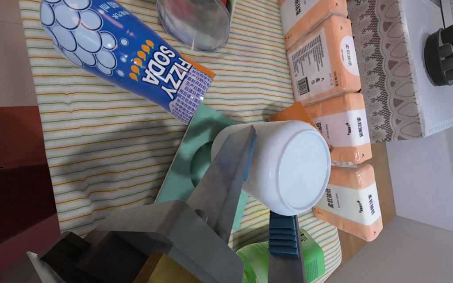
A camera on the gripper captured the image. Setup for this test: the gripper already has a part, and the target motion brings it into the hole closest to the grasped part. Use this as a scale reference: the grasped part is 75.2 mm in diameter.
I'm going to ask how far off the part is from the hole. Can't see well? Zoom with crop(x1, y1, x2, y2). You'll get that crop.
crop(130, 60, 320, 250)
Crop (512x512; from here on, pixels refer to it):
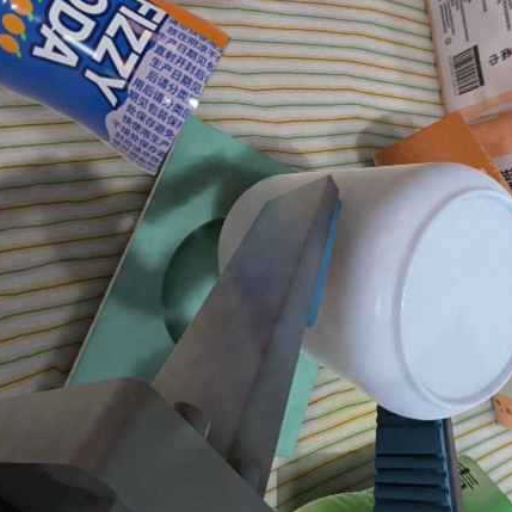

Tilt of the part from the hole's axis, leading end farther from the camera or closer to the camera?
Closer

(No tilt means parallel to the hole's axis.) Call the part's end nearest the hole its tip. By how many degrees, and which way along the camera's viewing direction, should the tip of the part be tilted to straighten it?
4° away from the camera

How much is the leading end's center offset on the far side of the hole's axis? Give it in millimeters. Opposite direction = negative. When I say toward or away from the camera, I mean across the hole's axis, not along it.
+17.3

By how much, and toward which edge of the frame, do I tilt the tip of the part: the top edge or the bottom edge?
6° toward the bottom edge

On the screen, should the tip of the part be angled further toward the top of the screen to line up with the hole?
No
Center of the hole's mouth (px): [240, 292]
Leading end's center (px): [288, 249]
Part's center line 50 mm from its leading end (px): [356, 267]
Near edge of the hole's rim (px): [162, 280]
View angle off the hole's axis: 22°
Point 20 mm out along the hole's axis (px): [255, 297]
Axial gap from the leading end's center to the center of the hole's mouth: 10.8 mm
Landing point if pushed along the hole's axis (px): [278, 249]
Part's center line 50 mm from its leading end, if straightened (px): [351, 252]
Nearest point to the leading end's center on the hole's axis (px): [248, 295]
